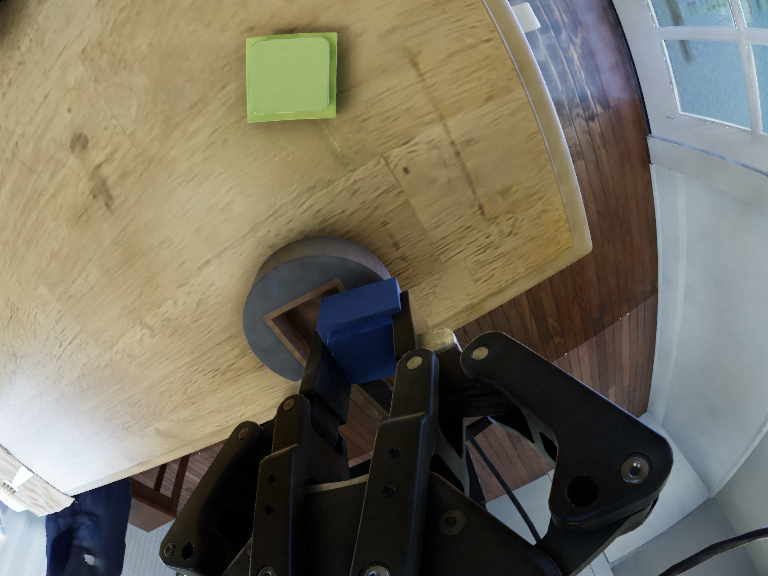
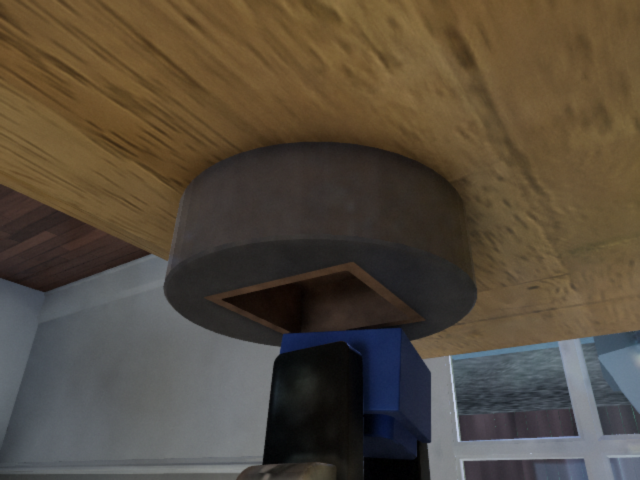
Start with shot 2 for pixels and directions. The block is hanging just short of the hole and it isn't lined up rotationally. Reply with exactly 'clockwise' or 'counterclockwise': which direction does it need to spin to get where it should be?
counterclockwise
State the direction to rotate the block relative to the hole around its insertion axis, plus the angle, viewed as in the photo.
counterclockwise, 8°
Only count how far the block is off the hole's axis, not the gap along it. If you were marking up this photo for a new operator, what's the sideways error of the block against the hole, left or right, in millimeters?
Right, 10.2 mm
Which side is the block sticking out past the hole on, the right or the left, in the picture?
right
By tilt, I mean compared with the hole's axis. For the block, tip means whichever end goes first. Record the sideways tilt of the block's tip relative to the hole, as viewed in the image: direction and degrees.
Right, 5°
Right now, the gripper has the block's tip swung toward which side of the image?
Right
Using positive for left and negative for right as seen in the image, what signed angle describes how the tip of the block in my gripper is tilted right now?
-5°
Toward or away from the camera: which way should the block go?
Toward the camera
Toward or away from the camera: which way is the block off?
Away from the camera
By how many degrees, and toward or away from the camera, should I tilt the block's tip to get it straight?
5 degrees, toward the camera.
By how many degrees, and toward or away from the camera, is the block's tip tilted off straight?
5 degrees, away from the camera.
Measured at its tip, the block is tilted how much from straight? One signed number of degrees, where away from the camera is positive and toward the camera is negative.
+5°
